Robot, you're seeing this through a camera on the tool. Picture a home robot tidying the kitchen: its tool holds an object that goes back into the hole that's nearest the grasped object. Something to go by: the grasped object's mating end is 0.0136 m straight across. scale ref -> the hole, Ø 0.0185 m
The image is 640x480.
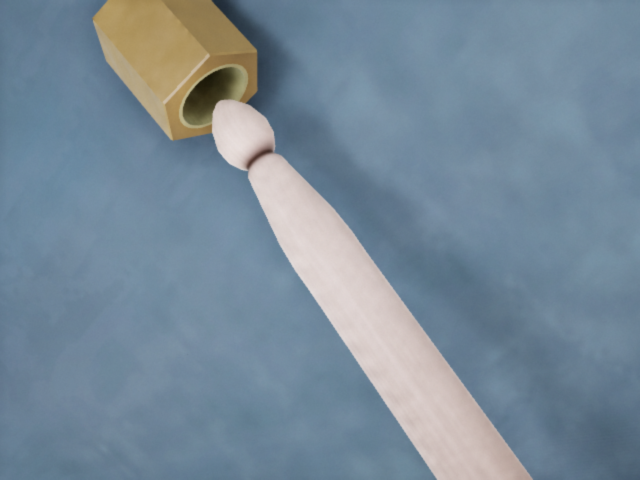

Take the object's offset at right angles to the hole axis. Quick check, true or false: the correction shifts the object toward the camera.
False
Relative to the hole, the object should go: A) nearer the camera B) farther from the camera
B
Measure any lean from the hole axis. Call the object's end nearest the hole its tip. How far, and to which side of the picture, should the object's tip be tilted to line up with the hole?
5° to the left
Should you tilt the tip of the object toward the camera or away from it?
toward
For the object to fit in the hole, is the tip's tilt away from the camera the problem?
Yes
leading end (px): (219, 102)
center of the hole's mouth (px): (214, 97)
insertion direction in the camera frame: [-0.63, -0.73, 0.26]
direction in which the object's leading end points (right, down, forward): [-0.55, -0.77, 0.33]
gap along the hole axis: 3 mm
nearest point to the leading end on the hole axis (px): (221, 105)
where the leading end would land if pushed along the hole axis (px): (212, 94)
